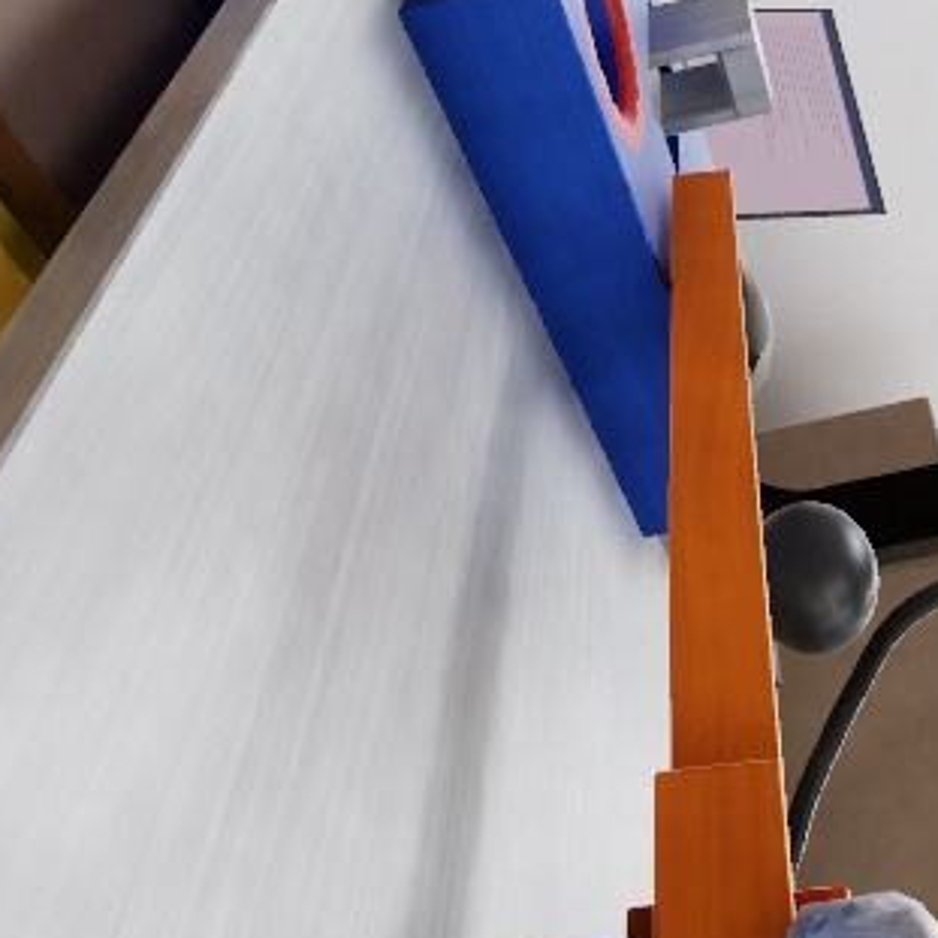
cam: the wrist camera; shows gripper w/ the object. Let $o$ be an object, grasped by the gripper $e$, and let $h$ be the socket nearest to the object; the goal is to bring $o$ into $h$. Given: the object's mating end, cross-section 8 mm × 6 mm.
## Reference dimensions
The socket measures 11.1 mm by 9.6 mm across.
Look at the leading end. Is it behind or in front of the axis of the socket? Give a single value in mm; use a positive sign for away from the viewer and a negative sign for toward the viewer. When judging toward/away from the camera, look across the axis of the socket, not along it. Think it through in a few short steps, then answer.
Leading end at (702, 184), socket at (688, 89)
Gap along the axis ≈ 22.7 mm
Pushed straight in, it lands at (695, 87)
Its miss has a component of 1.0 px toward the viewer
Scale that way ≈ 5.31 px/mm
Offset = 1.0 / 5.31 = 0.2 mm
So: -0.2
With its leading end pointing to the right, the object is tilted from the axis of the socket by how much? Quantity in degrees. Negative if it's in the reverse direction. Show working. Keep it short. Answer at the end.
Leading end at (702, 184)
50 mm back along its center line: (719, 530)
If it were straight, that would be at (728, 531)
The difference has a component of 9.1 px to the left
At about 10.56 px/mm, that's 9.1 / 10.56 = 0.9 mm
Its back end leans asin(0.9 / 50) = 1° that way, so its leading end points to the right
So: +1
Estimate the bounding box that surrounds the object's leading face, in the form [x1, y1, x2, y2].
[671, 167, 733, 201]
